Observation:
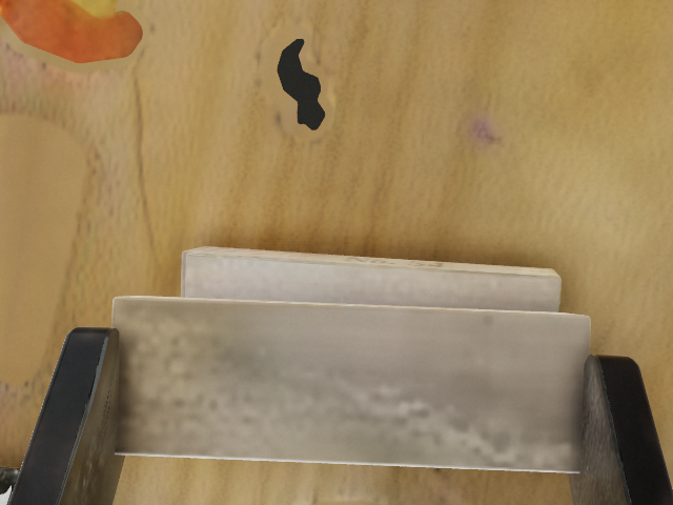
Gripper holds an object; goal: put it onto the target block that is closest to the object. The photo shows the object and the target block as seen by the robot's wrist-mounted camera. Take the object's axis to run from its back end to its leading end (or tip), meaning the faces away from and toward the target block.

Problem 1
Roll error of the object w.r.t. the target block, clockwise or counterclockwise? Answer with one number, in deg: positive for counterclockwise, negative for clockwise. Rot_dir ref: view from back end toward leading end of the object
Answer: +1.0
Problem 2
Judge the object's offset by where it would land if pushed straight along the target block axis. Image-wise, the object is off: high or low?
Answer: Low
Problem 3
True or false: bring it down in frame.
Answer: False
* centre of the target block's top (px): x=361, y=325
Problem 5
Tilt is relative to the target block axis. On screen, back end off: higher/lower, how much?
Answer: Higher, 7.8°
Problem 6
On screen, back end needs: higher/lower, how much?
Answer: Lower, 7.8°
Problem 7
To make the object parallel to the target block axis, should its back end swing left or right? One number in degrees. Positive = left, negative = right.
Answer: +10.9
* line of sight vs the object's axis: 6.8°
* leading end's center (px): x=347, y=374
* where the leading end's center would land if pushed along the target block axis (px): x=363, y=351
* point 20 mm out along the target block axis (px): x=343, y=347
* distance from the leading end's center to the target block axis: 5 mm
